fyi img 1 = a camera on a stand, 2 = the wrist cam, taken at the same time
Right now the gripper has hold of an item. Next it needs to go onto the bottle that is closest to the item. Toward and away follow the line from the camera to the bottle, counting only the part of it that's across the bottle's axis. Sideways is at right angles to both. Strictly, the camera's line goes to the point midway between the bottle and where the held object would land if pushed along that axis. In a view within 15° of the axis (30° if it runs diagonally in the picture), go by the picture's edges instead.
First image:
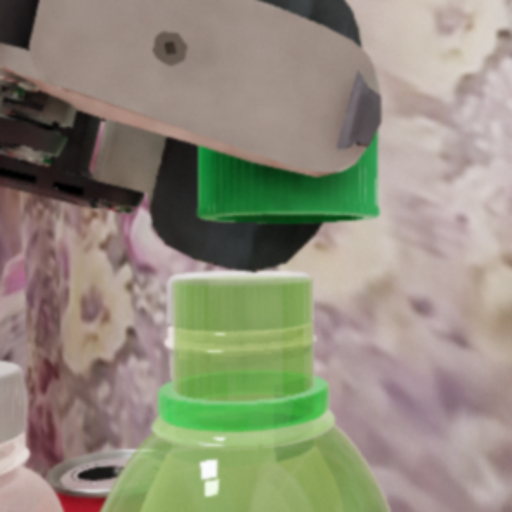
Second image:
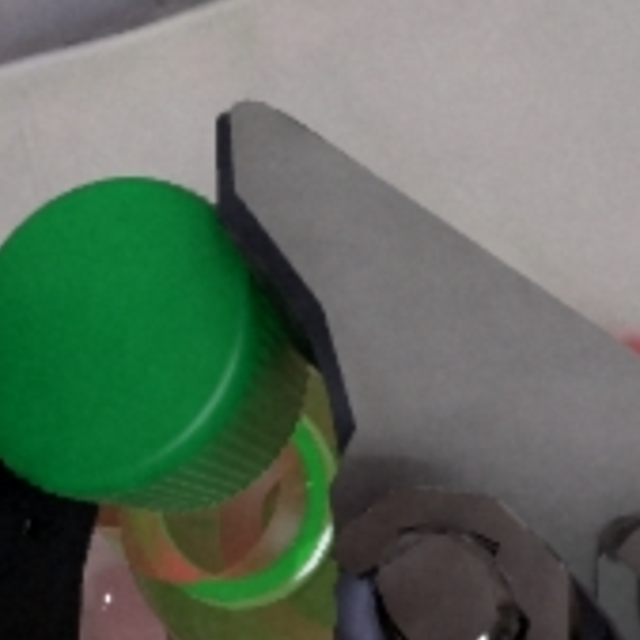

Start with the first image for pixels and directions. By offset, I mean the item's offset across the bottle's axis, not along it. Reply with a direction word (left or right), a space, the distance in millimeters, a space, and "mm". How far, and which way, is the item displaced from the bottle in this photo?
right 8.2 mm
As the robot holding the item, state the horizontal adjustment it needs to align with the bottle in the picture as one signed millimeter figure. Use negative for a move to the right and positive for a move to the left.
+8.2 mm
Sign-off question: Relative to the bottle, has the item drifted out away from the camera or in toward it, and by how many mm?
In toward the camera, 6.4 mm
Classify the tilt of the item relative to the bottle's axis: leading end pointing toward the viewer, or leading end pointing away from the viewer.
toward
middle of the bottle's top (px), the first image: (245, 385)
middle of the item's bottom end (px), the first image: (289, 218)
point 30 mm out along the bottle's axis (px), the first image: (243, 221)
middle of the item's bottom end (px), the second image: (175, 369)
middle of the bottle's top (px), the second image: (220, 486)
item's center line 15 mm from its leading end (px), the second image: (119, 334)
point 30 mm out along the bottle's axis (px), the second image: (149, 458)
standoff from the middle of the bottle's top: 30.4 mm
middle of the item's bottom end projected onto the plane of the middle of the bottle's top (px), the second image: (239, 418)
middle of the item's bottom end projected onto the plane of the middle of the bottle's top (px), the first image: (291, 391)
